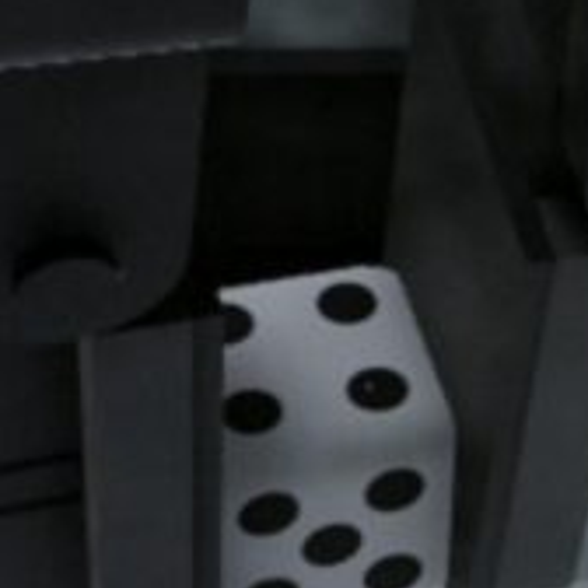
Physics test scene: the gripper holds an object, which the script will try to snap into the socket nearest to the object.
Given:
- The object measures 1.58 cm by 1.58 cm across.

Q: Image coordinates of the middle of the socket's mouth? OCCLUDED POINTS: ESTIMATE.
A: [261, 208]
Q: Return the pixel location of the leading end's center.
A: [271, 359]
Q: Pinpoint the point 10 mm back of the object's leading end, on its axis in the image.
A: [308, 474]
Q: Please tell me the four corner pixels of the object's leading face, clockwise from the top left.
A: [141, 288], [395, 247], [391, 424], [150, 468]
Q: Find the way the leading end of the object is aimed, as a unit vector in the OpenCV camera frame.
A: [-0.34, -0.66, 0.67]
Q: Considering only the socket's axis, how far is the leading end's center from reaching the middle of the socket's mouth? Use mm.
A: 7.6 mm
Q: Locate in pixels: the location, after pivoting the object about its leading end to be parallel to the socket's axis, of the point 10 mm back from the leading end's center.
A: [273, 468]
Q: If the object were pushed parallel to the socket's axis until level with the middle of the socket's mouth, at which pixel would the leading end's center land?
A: [269, 282]
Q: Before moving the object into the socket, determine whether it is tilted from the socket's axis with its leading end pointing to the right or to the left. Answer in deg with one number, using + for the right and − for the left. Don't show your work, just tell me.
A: -12
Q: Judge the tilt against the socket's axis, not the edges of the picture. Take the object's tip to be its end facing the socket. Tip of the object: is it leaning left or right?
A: Left.
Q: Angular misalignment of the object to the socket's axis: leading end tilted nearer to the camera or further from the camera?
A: nearer
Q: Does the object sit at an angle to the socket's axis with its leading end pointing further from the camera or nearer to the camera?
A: nearer
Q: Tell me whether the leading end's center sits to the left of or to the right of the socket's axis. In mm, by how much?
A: 0.4 mm right
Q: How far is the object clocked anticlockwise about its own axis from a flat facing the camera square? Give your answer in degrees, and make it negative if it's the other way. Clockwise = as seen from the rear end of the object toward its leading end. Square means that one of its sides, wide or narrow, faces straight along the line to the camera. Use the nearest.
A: -12
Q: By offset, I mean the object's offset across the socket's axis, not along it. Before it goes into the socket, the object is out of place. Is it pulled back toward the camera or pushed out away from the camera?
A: Pushed out
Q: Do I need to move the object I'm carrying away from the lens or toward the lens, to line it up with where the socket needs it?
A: I need to move it toward the lens.
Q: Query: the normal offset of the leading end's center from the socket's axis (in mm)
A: 5.9
